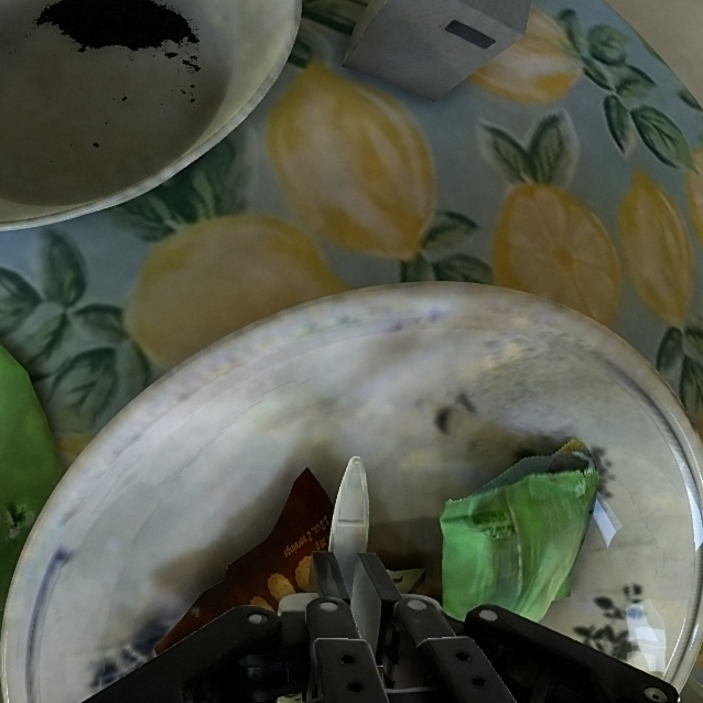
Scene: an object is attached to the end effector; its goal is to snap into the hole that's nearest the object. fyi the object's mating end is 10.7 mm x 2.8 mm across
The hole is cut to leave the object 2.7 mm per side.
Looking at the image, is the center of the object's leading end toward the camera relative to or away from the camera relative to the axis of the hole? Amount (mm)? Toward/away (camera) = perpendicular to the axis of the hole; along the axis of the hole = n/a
0.5 mm away
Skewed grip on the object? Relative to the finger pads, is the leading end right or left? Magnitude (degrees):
1 degree right
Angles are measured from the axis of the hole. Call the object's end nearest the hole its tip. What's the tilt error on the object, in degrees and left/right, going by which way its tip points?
11° left
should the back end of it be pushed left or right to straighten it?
left
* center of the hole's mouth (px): (470, 34)
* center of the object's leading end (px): (356, 457)
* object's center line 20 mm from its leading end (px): (350, 518)
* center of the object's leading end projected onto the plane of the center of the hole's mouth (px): (471, 35)
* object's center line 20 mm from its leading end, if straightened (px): (338, 516)
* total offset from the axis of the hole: 0.6 mm
